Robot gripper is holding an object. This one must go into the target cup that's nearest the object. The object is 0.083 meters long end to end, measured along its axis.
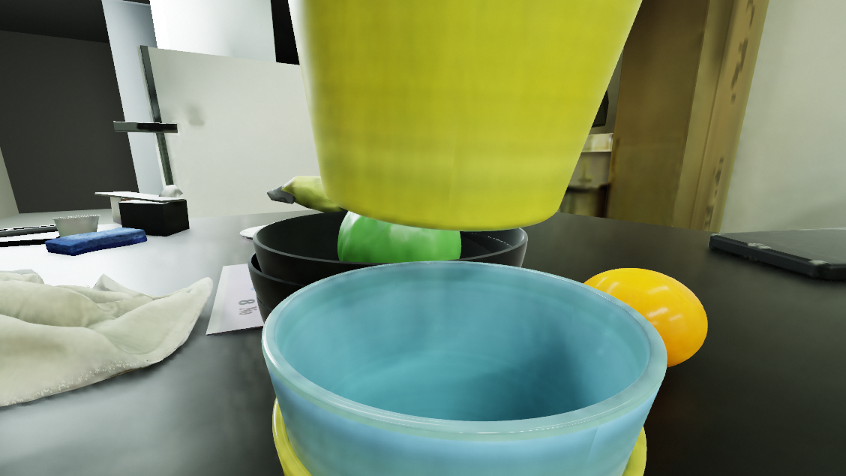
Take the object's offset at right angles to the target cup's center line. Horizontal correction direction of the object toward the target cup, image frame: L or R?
R
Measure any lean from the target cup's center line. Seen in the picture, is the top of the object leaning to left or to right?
right
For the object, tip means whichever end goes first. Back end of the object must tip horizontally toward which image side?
Left
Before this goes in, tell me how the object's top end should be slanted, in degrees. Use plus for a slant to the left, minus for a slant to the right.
+5°
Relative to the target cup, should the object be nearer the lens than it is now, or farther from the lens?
Nearer
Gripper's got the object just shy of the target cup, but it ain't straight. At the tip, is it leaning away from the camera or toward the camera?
Away
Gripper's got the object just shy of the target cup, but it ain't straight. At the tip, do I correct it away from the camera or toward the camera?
Toward
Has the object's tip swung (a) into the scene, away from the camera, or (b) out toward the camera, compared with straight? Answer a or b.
a
